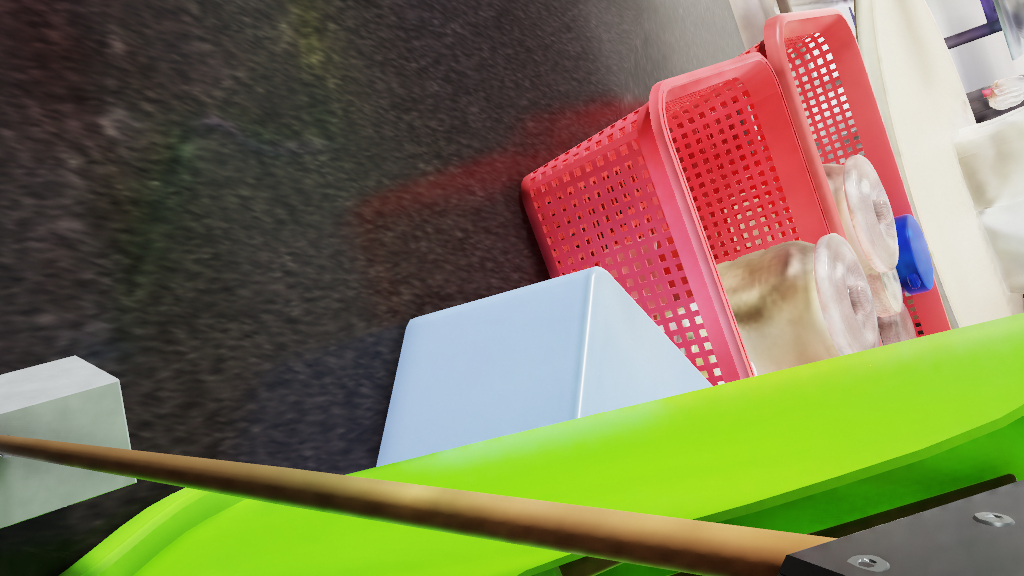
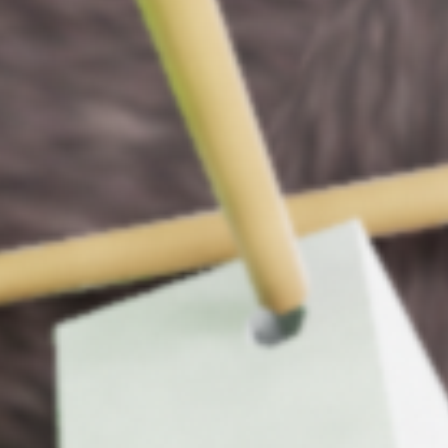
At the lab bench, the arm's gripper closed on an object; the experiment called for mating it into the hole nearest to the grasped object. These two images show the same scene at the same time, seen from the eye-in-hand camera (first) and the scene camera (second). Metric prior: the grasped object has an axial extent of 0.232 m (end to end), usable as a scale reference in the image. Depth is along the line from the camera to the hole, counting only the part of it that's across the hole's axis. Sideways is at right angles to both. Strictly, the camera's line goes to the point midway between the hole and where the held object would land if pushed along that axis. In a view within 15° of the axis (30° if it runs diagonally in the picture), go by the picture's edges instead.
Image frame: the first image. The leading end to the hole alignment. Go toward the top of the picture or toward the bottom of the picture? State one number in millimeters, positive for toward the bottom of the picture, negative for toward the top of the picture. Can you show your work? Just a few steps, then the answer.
Leading end at (3, 444), hole at (7, 446)
Gap along the axis ≈ 1.7 mm
Pushed straight in, it lands at (0, 442)
Its miss has a component of 5.5 px toward the top of the picture
Scale that way ≈ 4.07 px/mm
Offset = 5.5 / 4.07 = 1.4 mm
So: 1.4
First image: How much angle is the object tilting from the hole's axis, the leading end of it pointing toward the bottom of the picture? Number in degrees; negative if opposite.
8
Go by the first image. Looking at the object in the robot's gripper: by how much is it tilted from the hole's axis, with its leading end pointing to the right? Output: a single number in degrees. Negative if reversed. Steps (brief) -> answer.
Leading end at (3, 444)
50 mm back along its center line: (119, 461)
If it were straight, that would be at (80, 507)
The difference has a component of 45.0 px to the right
At about 5.04 px/mm, that's 45.0 / 5.04 = 8.9 mm
Its rear end leans asin(8.9 / 50) = 10° that way, so its leading end points to the left
So: -10
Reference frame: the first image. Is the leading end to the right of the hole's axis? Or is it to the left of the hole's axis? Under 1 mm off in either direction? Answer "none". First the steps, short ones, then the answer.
Leading end at (3, 444), hole at (7, 446)
Gap along the axis ≈ 1.7 mm
Pushed straight in, it lands at (0, 442)
Its miss has a component of 6.5 px to the left
Scale that way ≈ 4.55 px/mm
Offset = 6.5 / 4.55 = 1.4 mm
So: Left
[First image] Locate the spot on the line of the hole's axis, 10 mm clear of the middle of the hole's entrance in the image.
(21, 457)
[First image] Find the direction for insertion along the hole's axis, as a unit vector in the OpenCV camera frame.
[-0.65, -0.15, 0.75]
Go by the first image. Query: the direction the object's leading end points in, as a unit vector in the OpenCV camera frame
[-0.77, 0.02, 0.64]
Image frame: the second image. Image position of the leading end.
(283, 291)
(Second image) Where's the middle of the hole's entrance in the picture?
(275, 321)
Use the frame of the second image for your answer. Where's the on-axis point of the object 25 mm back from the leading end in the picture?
(214, 105)
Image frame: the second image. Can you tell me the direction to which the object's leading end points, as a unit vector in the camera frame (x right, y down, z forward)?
[0.16, 0.64, 0.75]
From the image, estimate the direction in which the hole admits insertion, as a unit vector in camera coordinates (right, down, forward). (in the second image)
[0.32, 0.73, 0.60]
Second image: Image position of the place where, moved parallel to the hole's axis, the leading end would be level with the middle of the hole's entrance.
(290, 305)
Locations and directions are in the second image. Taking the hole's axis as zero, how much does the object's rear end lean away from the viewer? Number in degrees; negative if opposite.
-13
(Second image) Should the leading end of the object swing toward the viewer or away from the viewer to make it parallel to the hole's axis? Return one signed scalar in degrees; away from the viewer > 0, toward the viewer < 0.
-13
